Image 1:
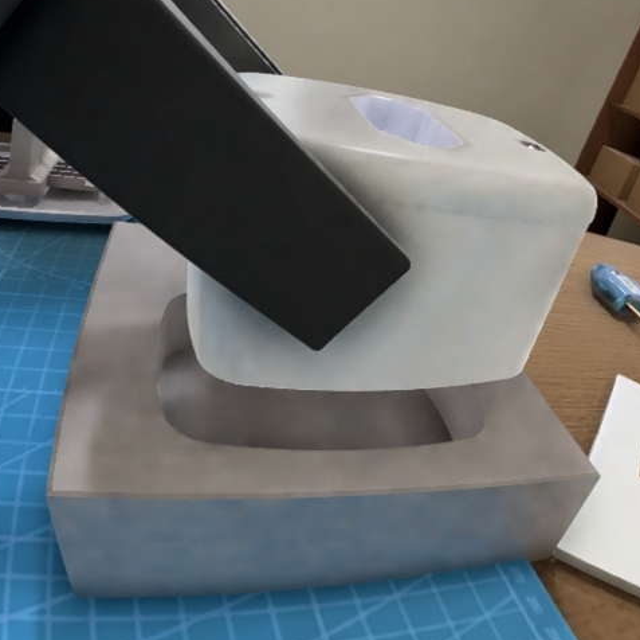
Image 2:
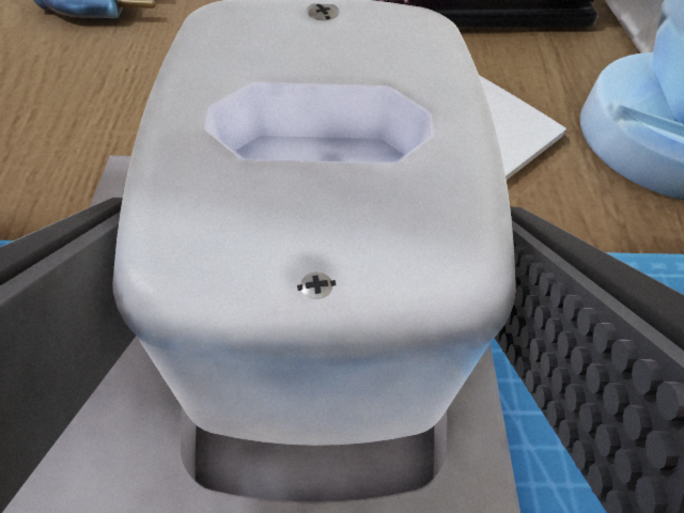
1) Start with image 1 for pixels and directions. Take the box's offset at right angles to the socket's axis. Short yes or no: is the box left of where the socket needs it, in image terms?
No

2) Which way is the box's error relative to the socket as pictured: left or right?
Right

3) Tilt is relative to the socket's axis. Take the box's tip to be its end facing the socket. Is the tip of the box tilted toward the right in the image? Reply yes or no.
yes

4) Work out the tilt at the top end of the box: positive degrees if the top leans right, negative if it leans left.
-3°

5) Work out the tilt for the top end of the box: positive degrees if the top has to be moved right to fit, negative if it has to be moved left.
+3°

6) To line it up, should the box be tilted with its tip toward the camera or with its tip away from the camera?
Tilt it 2° with its tip toward the camera.

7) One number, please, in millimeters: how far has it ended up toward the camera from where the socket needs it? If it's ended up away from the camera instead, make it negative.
-1.5 mm

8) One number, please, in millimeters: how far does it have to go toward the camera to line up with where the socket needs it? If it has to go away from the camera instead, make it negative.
+1.5 mm

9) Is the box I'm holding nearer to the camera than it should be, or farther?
It's farther than it should be.
